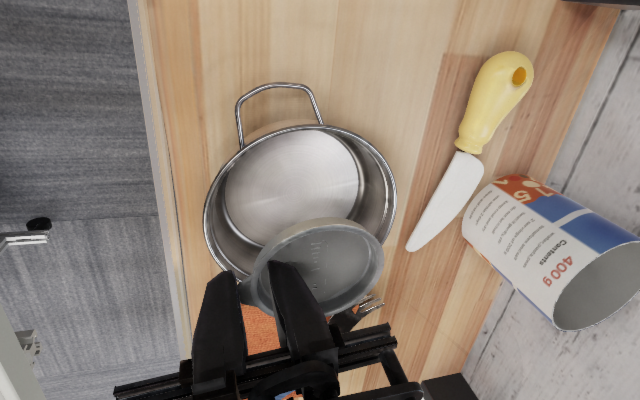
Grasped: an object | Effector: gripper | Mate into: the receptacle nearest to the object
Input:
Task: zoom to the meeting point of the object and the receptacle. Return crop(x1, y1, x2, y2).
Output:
crop(210, 20, 590, 400)
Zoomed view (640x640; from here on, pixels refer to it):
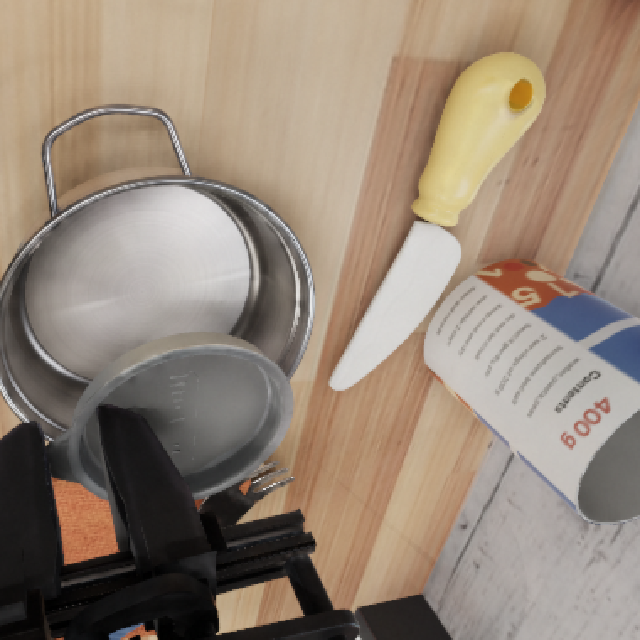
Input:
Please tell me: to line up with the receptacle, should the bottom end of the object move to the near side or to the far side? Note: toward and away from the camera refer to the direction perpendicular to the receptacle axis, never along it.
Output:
near side
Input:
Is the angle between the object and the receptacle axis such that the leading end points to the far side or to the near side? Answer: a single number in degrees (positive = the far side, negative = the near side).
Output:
-6.9
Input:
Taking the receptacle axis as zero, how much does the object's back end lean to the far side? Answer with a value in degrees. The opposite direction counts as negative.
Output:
6.9
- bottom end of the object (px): (178, 413)
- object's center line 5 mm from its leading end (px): (182, 426)
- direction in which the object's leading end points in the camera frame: [-0.26, -0.59, 0.77]
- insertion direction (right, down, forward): [-0.26, -0.48, 0.84]
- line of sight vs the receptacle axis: 35.4°
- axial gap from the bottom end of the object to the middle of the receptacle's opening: 14 mm
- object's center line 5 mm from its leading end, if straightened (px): (182, 425)
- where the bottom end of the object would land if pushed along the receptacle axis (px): (166, 384)
